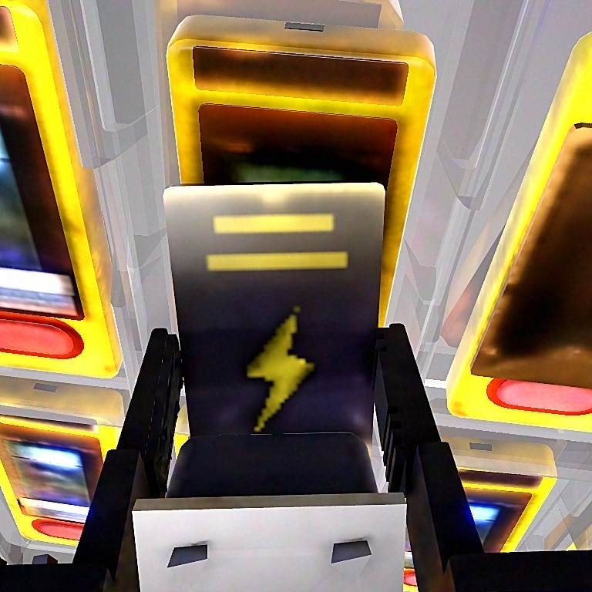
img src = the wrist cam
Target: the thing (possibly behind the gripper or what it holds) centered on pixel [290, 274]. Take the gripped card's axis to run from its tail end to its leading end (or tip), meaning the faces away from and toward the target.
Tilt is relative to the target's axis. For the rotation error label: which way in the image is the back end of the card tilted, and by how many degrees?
Right, 4°
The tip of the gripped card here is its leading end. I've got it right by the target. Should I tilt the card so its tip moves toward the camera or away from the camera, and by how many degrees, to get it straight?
Tip toward the camera, 19°
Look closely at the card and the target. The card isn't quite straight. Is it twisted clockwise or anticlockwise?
anticlockwise
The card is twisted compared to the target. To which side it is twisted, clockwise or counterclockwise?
Counterclockwise
